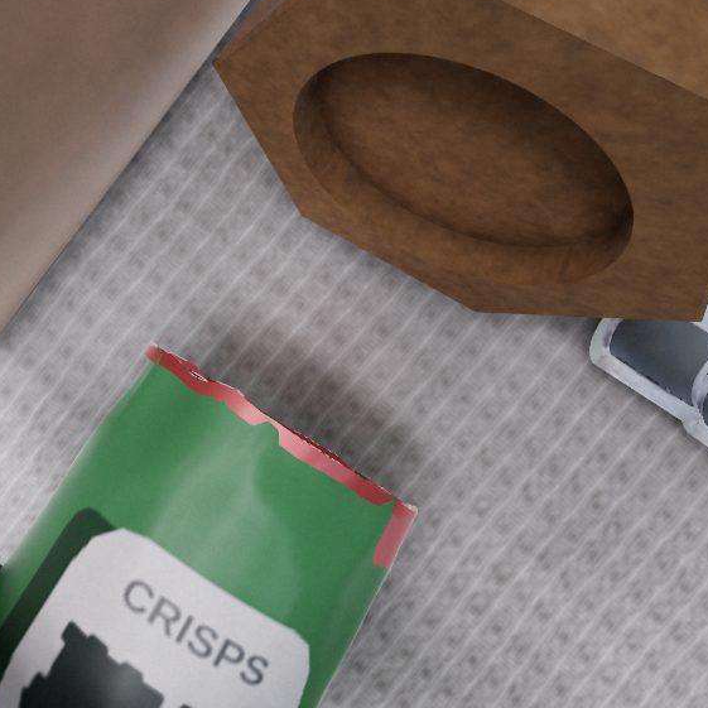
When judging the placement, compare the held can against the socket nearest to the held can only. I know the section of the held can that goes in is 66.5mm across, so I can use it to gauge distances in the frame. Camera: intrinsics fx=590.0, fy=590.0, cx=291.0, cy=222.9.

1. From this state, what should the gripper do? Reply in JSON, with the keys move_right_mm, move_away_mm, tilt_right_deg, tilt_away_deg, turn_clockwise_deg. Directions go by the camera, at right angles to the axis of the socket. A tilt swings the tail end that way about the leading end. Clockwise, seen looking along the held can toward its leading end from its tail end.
{"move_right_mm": 6.8, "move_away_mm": -31.6, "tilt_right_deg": 2, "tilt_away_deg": -6, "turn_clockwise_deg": 0}
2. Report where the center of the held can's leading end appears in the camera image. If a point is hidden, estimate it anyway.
[282, 417]
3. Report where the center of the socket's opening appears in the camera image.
[441, 187]
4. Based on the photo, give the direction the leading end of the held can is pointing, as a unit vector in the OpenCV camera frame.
[0.52, -0.81, 0.27]
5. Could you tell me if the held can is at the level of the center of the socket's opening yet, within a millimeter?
no
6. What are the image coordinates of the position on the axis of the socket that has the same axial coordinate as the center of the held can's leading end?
[323, 417]
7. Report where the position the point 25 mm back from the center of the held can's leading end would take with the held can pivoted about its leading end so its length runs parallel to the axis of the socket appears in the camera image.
[221, 529]
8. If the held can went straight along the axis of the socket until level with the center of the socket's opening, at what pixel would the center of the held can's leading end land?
[382, 233]
